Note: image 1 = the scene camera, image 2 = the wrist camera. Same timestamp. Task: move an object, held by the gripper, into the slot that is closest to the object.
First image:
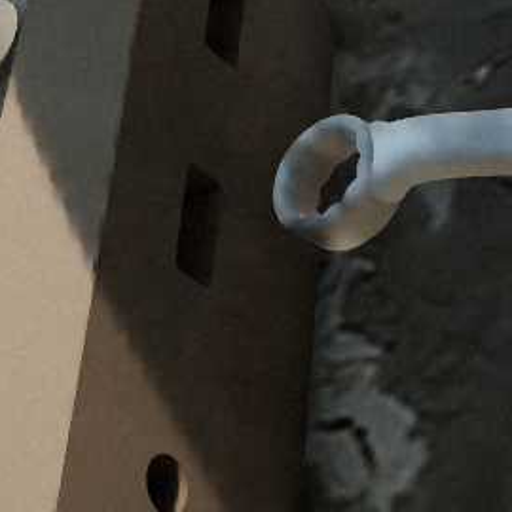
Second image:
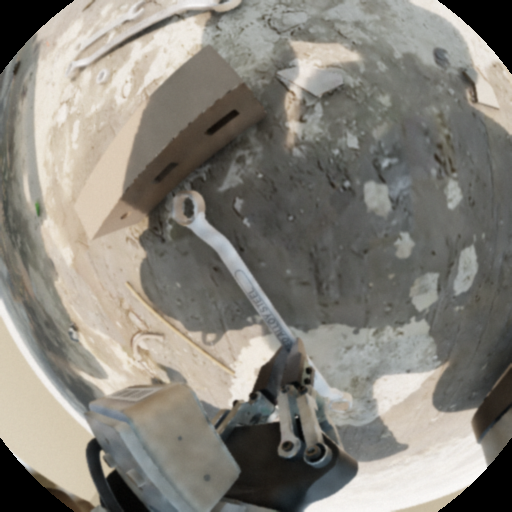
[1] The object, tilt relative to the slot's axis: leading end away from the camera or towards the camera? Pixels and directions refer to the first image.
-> Away
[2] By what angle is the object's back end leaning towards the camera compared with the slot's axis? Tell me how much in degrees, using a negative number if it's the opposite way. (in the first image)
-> +2.9
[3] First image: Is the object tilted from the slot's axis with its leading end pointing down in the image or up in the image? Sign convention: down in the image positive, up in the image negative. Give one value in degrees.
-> +6.6
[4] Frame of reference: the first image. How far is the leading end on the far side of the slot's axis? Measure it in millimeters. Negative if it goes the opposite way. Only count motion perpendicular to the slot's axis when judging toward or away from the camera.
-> +2.3
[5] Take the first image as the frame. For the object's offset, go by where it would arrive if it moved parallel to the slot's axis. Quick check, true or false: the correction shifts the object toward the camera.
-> True
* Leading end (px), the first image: [288, 204]
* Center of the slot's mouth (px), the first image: [199, 224]
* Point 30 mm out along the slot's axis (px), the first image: [319, 189]
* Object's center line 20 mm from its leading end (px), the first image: [368, 169]
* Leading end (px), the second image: [179, 194]
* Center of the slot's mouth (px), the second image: [164, 173]
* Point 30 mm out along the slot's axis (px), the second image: [183, 204]
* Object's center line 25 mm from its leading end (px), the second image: [196, 220]
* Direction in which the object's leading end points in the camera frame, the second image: [-0.55, -0.83, -0.04]
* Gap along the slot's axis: 20.9 mm
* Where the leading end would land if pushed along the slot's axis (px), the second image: [166, 173]
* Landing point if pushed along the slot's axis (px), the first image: [207, 228]
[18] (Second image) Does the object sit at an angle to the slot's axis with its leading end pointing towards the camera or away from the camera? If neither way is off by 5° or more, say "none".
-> Away
